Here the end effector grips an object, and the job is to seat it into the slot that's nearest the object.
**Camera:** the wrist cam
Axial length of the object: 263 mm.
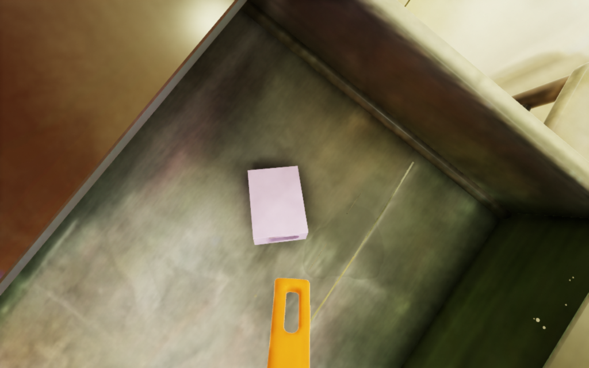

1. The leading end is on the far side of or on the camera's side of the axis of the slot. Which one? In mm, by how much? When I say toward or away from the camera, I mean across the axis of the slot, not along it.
Can't tell exactly from this view: somewhere between 8 mm to the camera's side and 3 mm to the far side. I'd look again from closer, or from another side.

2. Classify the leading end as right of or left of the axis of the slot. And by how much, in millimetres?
right, 3 mm

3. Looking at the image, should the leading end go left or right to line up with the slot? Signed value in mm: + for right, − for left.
-3

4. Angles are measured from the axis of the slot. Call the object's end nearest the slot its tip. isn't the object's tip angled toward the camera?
no

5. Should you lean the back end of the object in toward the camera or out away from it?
away

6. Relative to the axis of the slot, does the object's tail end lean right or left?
left

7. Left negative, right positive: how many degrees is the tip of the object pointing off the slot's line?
8.3°
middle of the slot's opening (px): [282, 238]
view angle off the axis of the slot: 74.9 degrees
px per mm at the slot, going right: 1.5
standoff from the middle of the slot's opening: 27 mm
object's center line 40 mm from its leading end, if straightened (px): [302, 354]
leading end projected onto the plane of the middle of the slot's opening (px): [286, 236]
